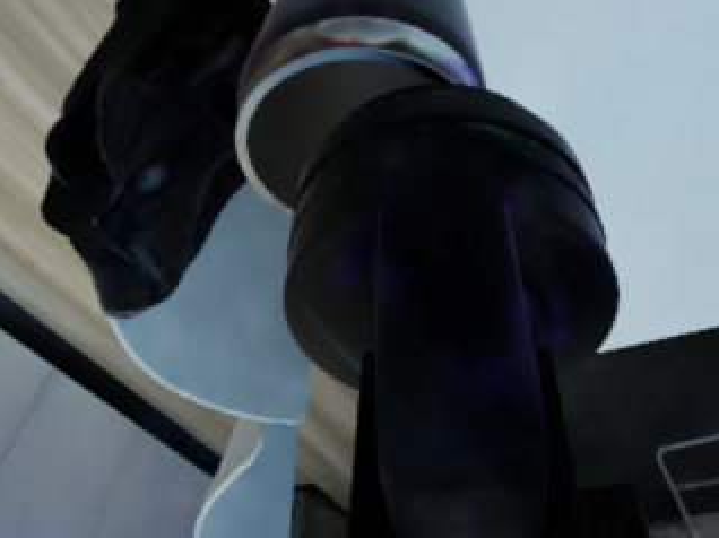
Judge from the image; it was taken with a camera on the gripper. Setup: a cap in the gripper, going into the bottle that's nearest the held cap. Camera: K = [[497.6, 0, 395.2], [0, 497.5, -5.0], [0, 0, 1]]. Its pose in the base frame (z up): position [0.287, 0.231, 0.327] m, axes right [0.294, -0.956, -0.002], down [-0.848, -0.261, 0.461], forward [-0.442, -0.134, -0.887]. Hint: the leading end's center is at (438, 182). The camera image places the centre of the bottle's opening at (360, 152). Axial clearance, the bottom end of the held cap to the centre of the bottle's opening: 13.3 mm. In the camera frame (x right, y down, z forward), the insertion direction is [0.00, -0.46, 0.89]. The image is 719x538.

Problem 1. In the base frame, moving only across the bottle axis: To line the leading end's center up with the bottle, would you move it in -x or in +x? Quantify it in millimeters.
8.3 mm -x
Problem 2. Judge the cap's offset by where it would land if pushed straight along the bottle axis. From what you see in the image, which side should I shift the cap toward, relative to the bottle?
The left
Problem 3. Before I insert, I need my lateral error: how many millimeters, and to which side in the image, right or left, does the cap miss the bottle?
23.4 mm, right
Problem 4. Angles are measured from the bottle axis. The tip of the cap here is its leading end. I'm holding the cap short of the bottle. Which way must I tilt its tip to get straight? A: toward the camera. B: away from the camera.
A
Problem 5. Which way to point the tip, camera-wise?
Toward the camera.
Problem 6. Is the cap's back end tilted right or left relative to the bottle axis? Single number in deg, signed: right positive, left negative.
-1
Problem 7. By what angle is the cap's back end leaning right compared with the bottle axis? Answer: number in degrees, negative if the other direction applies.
-1
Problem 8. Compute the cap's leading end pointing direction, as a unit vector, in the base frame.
[-0.02, -0.02, -1.00]
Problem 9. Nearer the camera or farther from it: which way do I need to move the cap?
Farther from it.
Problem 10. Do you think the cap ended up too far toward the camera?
Yes
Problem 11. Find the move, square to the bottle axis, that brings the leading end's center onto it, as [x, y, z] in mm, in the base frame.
[-8.3, 21.9, 0.0]
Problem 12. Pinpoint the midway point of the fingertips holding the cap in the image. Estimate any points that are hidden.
(455, 370)
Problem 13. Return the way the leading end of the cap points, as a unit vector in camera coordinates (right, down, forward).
[0.01, -0.44, 0.90]
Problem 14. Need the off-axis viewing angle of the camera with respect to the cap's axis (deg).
47
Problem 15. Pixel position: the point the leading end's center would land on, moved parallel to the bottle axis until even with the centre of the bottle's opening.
(435, 148)
